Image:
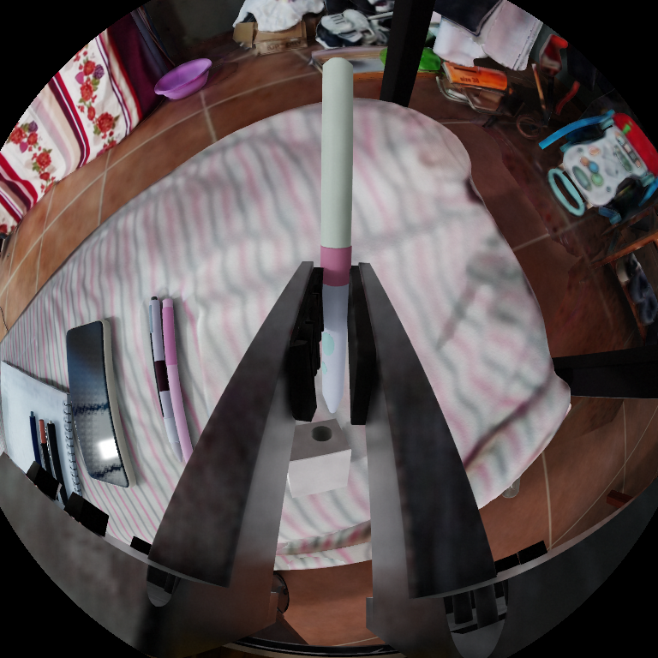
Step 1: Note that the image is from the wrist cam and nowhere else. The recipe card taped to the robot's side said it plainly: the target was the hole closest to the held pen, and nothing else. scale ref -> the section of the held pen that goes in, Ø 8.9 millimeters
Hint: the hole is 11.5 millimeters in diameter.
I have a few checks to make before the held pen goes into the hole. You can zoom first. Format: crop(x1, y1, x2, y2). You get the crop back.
crop(280, 310, 440, 470)
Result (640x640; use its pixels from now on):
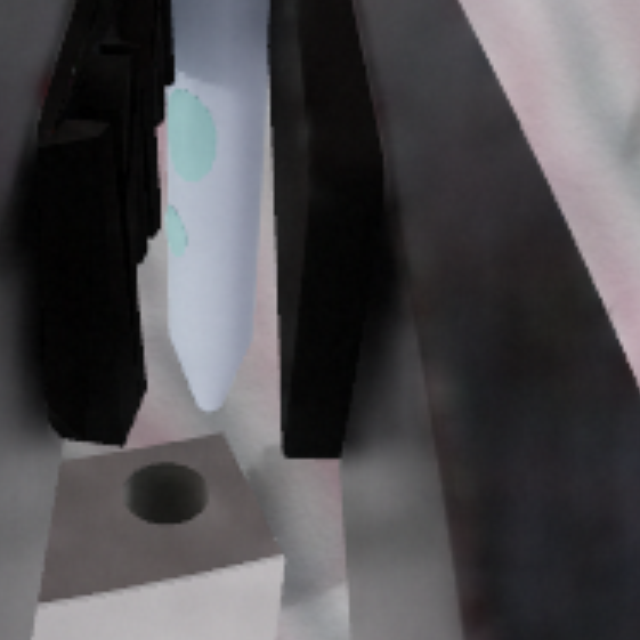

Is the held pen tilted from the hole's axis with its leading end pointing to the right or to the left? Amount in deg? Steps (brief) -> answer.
Leading end at (209, 401)
30 mm back along its center line: (214, 200)
If it were straight, that would be at (217, 173)
The difference has a component of 3.7 px to the left
At about 10.25 px/mm, that's 3.7 / 10.25 = 0.4 mm
Its back end leans asin(0.4 / 30) = 1° that way, so its leading end points to the right
=> right, 1 degree

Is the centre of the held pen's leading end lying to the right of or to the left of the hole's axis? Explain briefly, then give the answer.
Leading end at (209, 401), hole at (166, 492)
Gap along the axis ≈ 21.9 mm
Pushed straight in, it lands at (204, 527)
Its miss has a component of 39.5 px to the right
Scale that way ≈ 7.73 px/mm
Offset = 39.5 / 7.73 = 5.1 mm
=> right

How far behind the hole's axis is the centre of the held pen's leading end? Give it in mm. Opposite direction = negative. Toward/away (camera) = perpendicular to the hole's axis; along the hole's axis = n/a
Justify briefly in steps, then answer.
Leading end at (209, 401), hole at (166, 492)
Gap along the axis ≈ 21.9 mm
Pushed straight in, it lands at (204, 527)
Its miss has a component of 33.8 px toward the viewer
Scale that way ≈ 5.5 px/mm
Offset = 33.8 / 5.5 = 6.1 mm
=> -6.1

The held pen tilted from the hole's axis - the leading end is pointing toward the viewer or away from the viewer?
away

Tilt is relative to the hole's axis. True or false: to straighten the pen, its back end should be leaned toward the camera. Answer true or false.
false

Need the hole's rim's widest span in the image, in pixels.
87 px

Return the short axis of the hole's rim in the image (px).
61 px

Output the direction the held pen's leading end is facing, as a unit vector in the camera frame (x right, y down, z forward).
[-0.01, 0.85, 0.53]

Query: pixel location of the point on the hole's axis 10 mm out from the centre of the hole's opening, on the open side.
(166, 439)
